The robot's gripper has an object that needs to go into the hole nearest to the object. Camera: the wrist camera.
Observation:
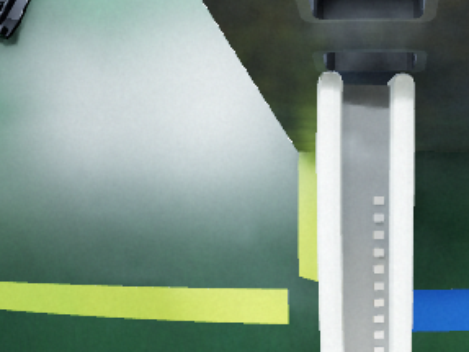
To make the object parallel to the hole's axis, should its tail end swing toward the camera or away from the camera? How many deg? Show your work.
If it were straight, the object would be seen about 66° from end-on
It's seen about 79° from end-on
Its tail end leans 79 - 66 = 13° away from the camera, so its leading end points toward the camera
=> Toward, 13 deg

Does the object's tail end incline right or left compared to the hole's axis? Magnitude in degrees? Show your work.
Leading end at (365, 74)
30 mm back along its center line: (364, 256)
If it were straight, that would be at (363, 259)
The difference has a component of 0.9 px right
At about 6.3 px/mm, that's 0.9 / 6.3 = 0.1 mm
Its tail end leans asin(0.1 / 30) = 0° that way
=> 0 deg

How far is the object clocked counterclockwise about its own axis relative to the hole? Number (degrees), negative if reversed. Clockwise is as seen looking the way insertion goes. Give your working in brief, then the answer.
Across its leading end, its midline runs from (318, 73) to (411, 76)
Matched to the hole, that would run from (318, 75) to (412, 74)
So it's rolled about 9° clockwise
=> -9

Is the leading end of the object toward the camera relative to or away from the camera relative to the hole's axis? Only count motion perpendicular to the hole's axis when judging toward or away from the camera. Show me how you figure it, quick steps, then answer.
Leading end at (365, 74), hole at (369, 61)
Gap along the axis ≈ 4.8 mm
Pushed straight in, it lands at (365, 49)
Its miss has a component of 12.4 px toward the camera
Scale that way ≈ 2.56 px/mm
Offset = 12.4 / 2.56 = 4.8 mm
=> Toward
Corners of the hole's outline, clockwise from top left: (322, 52), (417, 52), (414, 70), (326, 71)
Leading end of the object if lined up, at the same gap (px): (369, 85)
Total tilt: 13 deg
